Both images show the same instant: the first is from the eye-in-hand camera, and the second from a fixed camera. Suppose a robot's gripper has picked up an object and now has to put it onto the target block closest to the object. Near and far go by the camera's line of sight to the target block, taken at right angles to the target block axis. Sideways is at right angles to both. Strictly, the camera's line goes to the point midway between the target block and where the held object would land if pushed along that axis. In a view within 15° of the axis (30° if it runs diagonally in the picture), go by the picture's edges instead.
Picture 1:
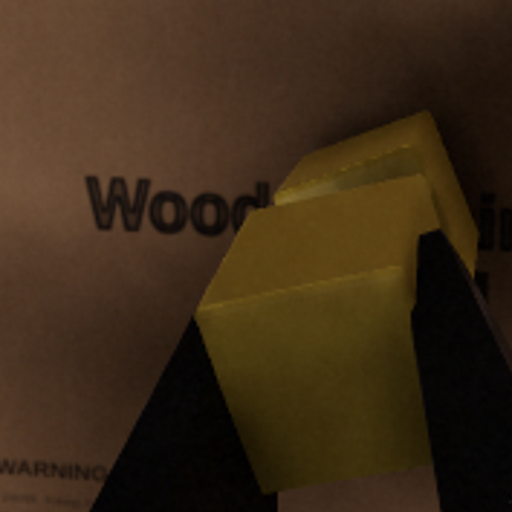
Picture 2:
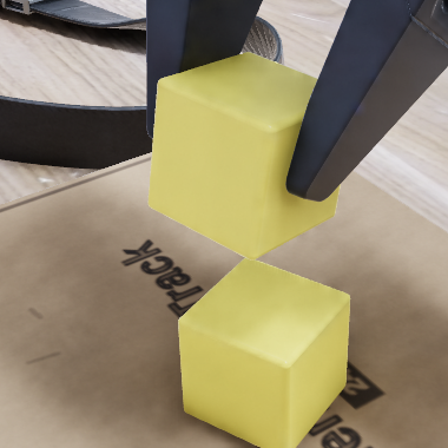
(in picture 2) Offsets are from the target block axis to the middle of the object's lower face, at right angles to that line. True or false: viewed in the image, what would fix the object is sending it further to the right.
True
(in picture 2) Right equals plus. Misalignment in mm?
-4.2 mm
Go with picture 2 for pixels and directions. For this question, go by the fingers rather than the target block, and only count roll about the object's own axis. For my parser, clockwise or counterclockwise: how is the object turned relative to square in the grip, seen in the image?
clockwise
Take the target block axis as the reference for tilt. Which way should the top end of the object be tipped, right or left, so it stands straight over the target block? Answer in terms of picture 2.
It should be tipped left.
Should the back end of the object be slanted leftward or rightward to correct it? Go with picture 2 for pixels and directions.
It should be slanted leftward.
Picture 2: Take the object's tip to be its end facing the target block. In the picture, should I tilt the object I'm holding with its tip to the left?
No
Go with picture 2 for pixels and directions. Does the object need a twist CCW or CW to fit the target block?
It needs a 6.6° twist CCW.
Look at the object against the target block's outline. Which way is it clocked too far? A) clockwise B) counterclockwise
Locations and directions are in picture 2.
A
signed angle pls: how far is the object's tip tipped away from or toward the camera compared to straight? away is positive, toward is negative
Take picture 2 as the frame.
-5.2°
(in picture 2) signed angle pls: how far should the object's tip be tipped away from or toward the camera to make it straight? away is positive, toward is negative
+5.2°
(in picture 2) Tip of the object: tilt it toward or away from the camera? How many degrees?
Away, 5.2°
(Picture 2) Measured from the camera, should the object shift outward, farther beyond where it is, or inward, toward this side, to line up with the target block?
Outward
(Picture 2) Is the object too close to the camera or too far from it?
Too close
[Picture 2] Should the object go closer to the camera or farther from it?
Farther
